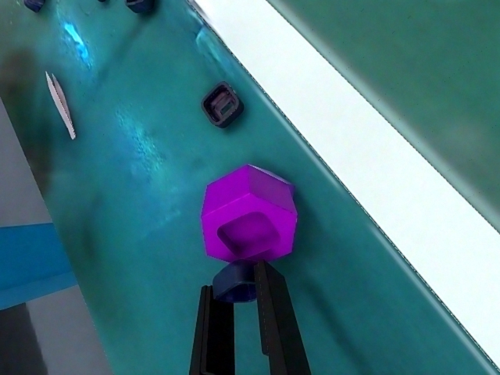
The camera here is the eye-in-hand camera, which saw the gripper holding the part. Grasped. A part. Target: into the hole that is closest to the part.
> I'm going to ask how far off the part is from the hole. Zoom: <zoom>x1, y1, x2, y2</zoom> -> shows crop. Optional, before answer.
<zoom>170, 180, 300, 310</zoom>
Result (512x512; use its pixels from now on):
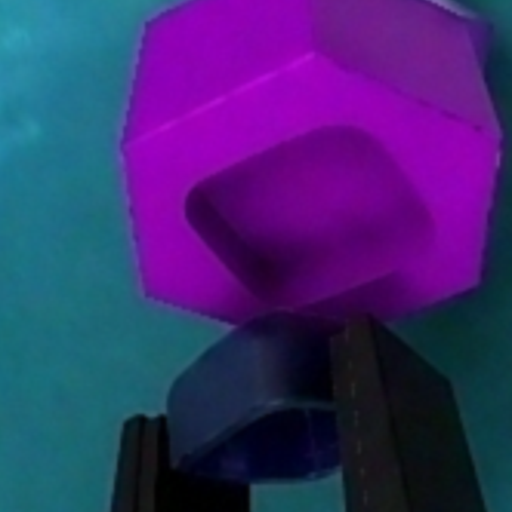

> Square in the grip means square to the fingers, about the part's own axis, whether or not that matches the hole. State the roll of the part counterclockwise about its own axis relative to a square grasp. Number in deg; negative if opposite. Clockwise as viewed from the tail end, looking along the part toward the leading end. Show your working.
Across its leading end, its midline runs from (207, 337) to (347, 354)
Square in the fingers, that would run from (229, 324) to (326, 366)
So it's rolled about 21° counterclockwise
Answer: 21

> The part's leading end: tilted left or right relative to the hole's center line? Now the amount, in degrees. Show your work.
Leading end at (281, 346)
10 mm back along its center line: (291, 410)
If it were straight, that would be at (282, 403)
The difference has a component of 9.0 px right
At about 6.69 px/mm, that's 9.0 / 6.69 = 1.3 mm
Its tail end leans asin(1.3 / 10) = 7° that way, so its leading end points left
Answer: Left, 7 deg

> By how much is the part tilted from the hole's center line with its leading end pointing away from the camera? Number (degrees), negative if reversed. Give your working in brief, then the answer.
Leading end at (281, 346)
10 mm back along its center line: (291, 410)
If it were straight, that would be at (282, 403)
The difference has a component of 9.7 px away from the camera
At about 4.0 px/mm, that's 9.7 / 4.0 = 2.4 mm
Its tail end leans asin(2.4 / 10) = 14° that way, so its leading end points toward the camera
Answer: -14

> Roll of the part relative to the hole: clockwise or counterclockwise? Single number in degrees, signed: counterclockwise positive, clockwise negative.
26

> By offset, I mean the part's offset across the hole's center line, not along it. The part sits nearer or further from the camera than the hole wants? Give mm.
Further, 21.3 mm.

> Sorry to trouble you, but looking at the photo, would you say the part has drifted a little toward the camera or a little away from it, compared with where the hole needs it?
away

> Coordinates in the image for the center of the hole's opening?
(312, 222)

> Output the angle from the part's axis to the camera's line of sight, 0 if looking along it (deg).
67 deg

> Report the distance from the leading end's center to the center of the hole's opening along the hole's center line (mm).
5.7 mm

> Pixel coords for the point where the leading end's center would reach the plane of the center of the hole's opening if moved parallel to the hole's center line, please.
(280, 317)
